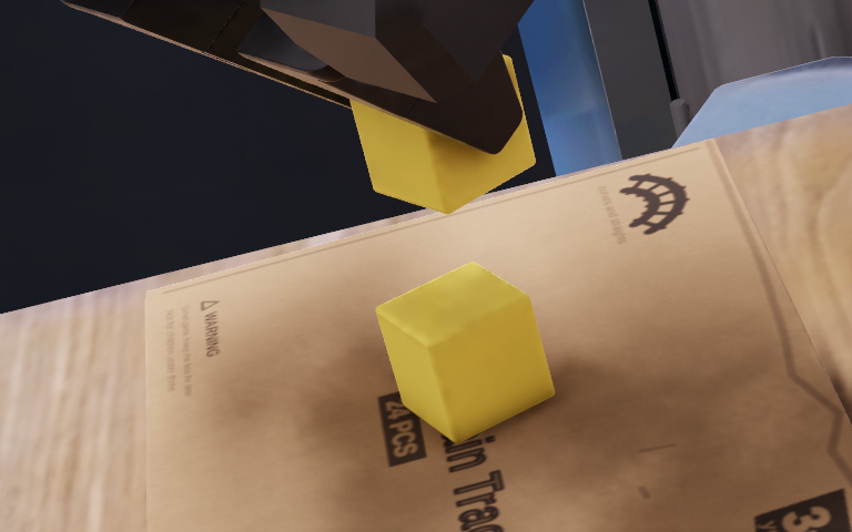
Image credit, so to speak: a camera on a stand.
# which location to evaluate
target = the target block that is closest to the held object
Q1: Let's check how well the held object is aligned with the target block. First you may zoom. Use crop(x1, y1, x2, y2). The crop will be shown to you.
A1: crop(330, 60, 700, 430)
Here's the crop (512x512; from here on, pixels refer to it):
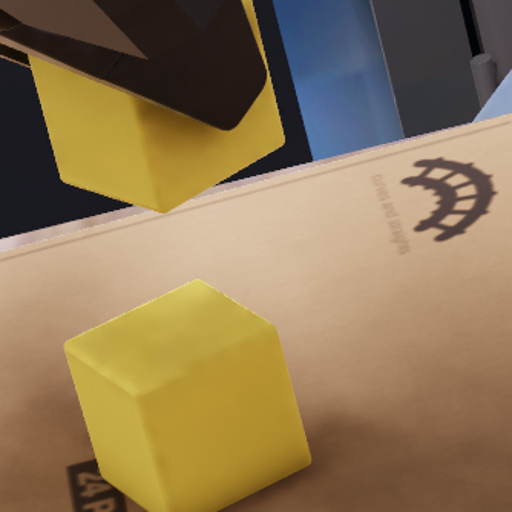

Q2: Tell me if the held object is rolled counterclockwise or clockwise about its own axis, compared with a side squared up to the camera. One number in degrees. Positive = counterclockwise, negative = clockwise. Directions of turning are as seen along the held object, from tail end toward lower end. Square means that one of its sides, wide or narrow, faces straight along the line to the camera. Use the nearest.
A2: 34

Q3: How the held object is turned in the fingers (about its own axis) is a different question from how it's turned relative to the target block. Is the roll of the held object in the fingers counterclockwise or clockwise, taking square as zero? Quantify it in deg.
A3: counterclockwise, 1°

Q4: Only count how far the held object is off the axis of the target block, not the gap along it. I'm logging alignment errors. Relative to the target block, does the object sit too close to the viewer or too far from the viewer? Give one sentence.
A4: It sits too far from the viewer.

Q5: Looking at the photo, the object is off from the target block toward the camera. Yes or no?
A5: No

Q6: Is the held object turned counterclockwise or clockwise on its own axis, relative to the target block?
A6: counterclockwise

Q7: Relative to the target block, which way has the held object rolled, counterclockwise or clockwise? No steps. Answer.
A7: counterclockwise

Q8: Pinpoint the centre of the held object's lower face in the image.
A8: [173, 164]

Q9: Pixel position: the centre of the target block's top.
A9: [167, 332]

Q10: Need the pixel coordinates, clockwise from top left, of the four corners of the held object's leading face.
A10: [59, 184], [182, 114], [289, 144], [164, 217]

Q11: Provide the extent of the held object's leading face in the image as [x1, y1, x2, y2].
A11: [59, 114, 289, 217]

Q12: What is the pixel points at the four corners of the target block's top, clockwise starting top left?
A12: [59, 341], [199, 274], [278, 323], [134, 393]

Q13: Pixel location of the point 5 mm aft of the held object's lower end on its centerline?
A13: [166, 135]

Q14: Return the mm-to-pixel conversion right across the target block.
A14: 6.5

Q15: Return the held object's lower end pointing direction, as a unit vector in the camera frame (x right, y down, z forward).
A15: [0.23, 0.87, 0.44]

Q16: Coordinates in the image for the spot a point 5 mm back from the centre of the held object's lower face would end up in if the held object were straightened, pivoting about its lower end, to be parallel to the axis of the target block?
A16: [165, 135]

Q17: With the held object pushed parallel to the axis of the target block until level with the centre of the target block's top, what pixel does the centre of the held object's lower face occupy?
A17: [211, 303]
